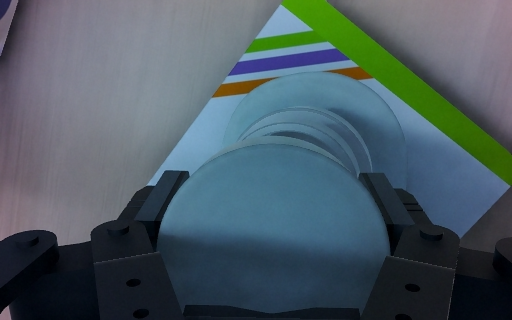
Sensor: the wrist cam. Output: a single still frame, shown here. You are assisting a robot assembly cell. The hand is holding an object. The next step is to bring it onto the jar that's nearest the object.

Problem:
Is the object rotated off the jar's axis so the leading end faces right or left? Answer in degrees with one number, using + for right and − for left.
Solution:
-11

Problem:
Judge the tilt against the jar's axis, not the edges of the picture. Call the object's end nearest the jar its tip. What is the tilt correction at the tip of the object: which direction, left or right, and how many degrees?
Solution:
Right, 11°

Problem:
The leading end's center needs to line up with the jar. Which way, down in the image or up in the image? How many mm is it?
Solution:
Up, 6.8 mm

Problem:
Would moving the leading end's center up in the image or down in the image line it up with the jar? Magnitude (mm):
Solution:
Up, 6.8 mm

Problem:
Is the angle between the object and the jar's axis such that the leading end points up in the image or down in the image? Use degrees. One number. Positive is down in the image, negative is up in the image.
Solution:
1

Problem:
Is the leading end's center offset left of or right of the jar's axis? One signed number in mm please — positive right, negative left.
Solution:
0.0

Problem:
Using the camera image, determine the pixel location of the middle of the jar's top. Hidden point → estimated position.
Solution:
(288, 192)

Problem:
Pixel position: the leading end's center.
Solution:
(272, 234)

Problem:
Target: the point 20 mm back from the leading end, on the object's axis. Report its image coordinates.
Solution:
(272, 257)

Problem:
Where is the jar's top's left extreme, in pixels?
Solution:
(219, 189)

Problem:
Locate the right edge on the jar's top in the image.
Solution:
(360, 195)

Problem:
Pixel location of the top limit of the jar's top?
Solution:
(288, 121)

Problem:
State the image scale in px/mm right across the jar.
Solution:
3.2

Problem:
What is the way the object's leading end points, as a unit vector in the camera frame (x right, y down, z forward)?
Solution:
[0.04, -0.12, 0.99]

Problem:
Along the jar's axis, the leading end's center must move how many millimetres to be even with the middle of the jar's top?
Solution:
Hard to tell when looking along the axis: probably 21 to 38 mm. A look from the side would help.

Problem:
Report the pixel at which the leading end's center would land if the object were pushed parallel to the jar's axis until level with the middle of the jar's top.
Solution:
(287, 213)

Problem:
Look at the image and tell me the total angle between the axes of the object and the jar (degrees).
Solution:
11°
